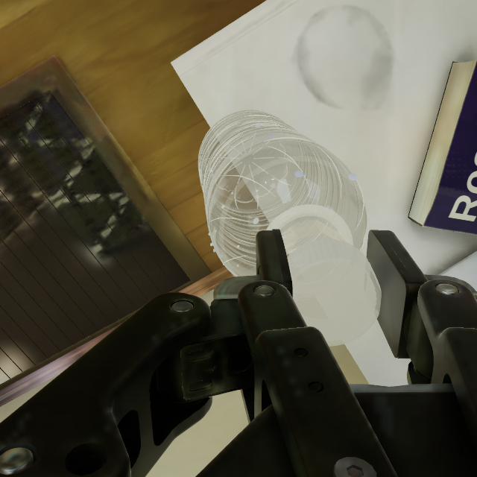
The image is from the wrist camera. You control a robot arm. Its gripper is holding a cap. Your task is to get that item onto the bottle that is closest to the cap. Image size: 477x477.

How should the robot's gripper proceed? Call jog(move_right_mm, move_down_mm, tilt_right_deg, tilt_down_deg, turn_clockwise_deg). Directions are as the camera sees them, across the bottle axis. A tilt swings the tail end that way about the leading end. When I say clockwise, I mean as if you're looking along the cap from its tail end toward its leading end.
jog(-0.4, -2.2, 6, -4, 0)
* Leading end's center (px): [324, 282]
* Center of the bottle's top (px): [315, 264]
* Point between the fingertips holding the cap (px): [322, 261]
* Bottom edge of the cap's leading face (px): [321, 324]
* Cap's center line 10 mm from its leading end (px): [329, 298]
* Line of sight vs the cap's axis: 29°
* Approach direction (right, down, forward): [-0.10, -0.32, 0.94]
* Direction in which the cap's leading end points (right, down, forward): [0.00, -0.39, 0.92]
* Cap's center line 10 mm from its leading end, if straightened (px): [333, 296]
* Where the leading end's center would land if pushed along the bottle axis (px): [316, 270]
